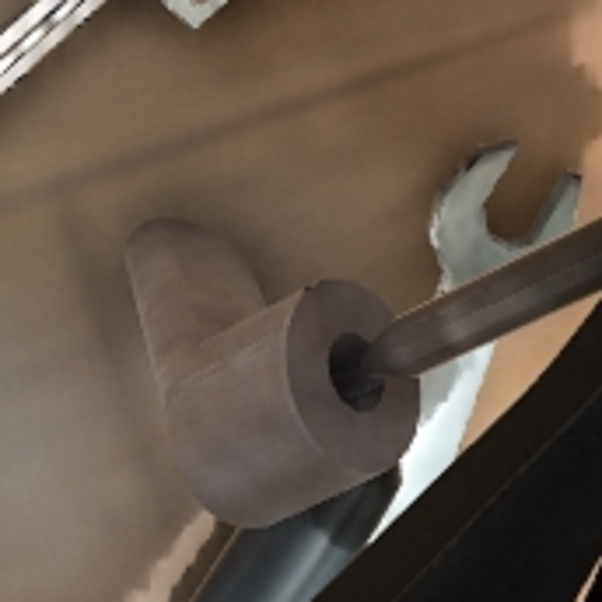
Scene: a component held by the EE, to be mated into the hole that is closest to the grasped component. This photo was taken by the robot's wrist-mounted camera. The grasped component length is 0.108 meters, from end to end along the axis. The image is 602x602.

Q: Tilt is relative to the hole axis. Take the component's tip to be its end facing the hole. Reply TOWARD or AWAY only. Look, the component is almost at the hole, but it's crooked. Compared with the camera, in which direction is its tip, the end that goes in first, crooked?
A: AWAY
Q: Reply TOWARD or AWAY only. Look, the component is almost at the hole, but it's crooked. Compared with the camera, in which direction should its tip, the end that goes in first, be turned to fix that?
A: TOWARD
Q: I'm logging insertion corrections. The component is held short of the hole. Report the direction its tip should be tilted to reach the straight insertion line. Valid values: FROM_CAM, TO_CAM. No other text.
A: TO_CAM
